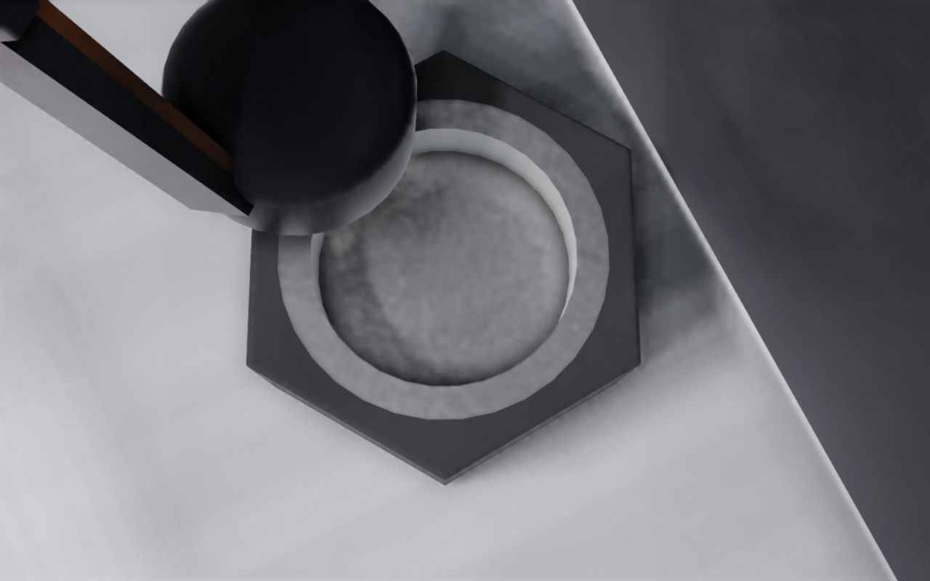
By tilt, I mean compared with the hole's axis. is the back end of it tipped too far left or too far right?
right
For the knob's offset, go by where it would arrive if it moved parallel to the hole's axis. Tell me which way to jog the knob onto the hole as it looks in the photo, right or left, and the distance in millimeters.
Right, 21.1 millimeters
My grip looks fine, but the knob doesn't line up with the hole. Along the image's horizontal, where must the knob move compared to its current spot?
To the right of it.
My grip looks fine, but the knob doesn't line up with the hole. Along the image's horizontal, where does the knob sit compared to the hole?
To the left of it.
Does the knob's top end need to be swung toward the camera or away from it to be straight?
The top end needs to be swung toward the camera.
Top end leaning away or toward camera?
away
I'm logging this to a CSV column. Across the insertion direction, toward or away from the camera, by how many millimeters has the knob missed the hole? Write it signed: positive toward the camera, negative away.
-28.9
